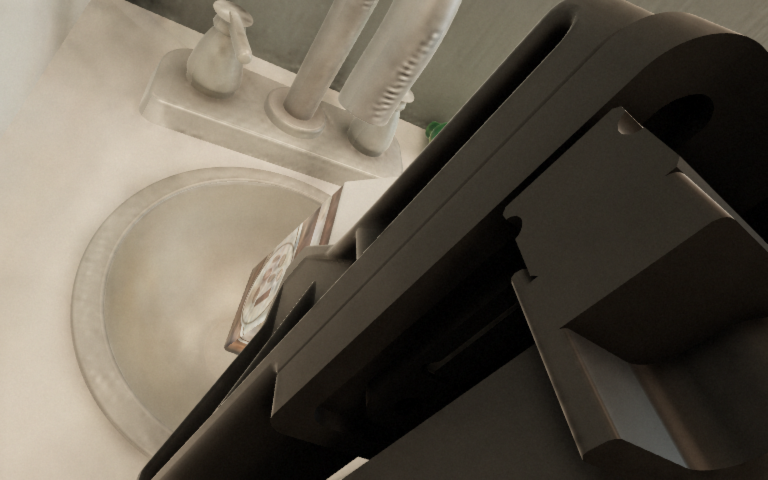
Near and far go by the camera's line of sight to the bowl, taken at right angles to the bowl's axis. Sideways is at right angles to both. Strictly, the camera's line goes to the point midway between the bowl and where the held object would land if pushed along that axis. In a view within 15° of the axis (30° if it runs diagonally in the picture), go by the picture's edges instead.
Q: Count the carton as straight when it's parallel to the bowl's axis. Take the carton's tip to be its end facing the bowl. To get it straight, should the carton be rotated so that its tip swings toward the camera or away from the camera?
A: Toward the camera
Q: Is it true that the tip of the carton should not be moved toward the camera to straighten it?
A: No
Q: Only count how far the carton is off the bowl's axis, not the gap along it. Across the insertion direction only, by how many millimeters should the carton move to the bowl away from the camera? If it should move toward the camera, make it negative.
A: +17.5 mm
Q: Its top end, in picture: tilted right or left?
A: right
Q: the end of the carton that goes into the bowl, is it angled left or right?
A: left
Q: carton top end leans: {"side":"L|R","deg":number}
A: {"side":"R","deg":9}
